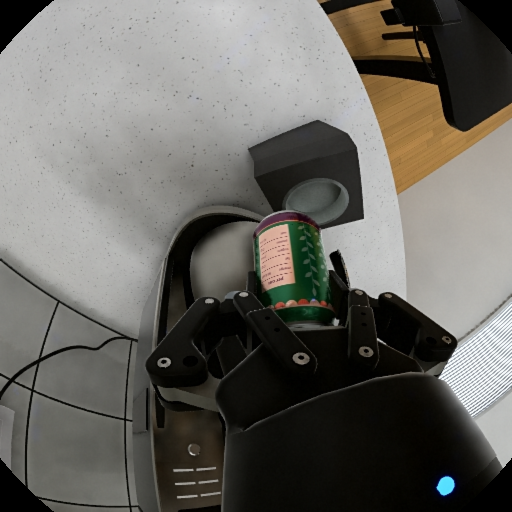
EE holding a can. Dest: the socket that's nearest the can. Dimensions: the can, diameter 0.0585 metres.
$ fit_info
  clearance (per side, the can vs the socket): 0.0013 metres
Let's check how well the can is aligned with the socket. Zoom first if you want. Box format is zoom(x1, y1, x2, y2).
zoom(190, 130, 440, 380)
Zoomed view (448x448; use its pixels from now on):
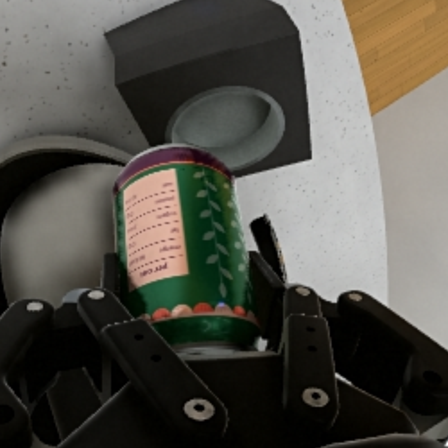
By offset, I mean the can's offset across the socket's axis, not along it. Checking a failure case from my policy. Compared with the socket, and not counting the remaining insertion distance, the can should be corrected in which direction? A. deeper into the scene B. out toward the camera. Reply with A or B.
A
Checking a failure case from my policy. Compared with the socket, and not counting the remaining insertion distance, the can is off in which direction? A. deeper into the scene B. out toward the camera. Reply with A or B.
B
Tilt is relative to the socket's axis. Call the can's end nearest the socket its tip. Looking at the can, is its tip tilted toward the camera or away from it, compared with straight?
away
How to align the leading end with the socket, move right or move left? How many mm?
Right, 32.0 mm
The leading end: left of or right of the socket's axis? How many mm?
Left, 32.0 mm
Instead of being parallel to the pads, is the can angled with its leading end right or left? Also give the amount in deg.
0 deg
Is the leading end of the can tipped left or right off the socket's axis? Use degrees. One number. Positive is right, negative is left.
-1
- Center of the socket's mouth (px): (226, 133)
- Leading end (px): (172, 183)
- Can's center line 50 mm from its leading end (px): (183, 273)
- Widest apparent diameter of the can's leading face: 107 px
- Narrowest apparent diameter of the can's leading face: 74 px
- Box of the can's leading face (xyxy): [118, 142, 225, 216]
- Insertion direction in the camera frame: [-0.01, -0.85, 0.53]
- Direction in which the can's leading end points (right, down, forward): [0.00, -0.80, 0.61]
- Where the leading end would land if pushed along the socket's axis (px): (166, 129)
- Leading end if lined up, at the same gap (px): (238, 185)
